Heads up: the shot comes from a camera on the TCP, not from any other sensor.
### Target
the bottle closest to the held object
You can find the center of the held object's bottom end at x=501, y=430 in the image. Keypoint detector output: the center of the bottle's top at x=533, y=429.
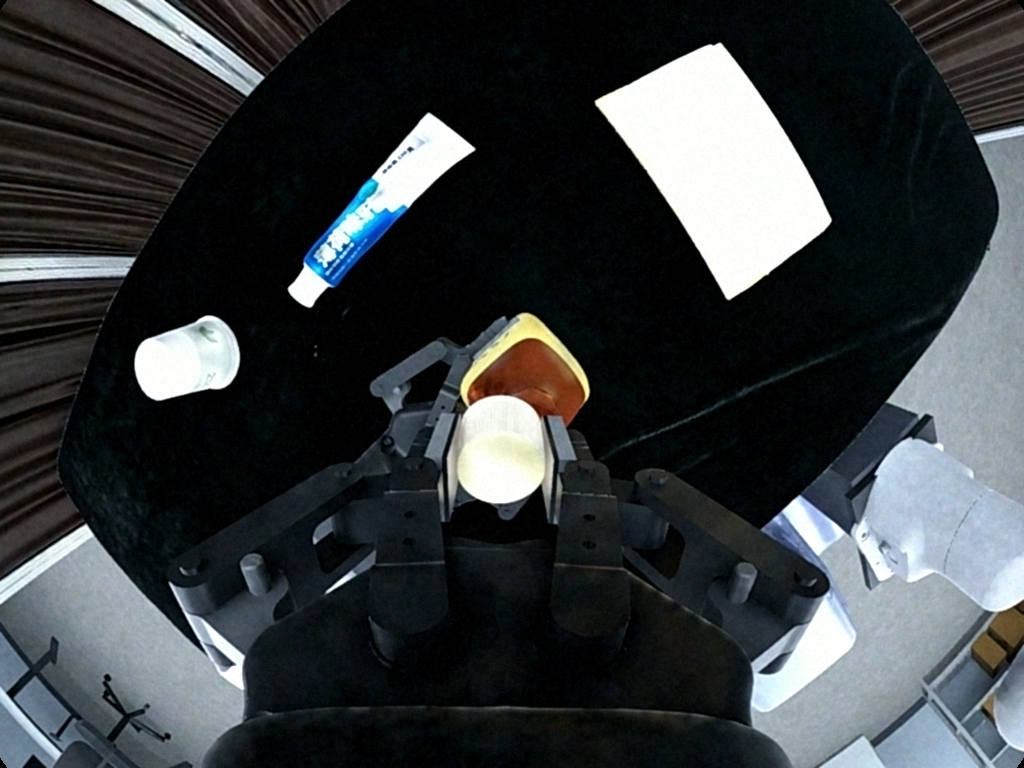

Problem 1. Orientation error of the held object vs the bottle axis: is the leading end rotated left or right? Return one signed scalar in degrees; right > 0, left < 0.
0
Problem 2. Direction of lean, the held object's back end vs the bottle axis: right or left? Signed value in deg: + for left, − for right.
0
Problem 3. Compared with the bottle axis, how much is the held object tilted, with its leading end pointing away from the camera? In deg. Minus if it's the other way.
-13
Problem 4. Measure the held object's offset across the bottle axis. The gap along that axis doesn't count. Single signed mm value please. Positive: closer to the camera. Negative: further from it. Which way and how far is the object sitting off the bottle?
3
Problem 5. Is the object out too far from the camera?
No
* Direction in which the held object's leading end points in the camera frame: [-0.01, -0.43, 0.90]
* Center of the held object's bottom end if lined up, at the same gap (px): x=534, y=438
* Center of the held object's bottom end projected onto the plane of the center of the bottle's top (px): x=502, y=422
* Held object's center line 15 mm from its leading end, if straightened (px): x=500, y=444
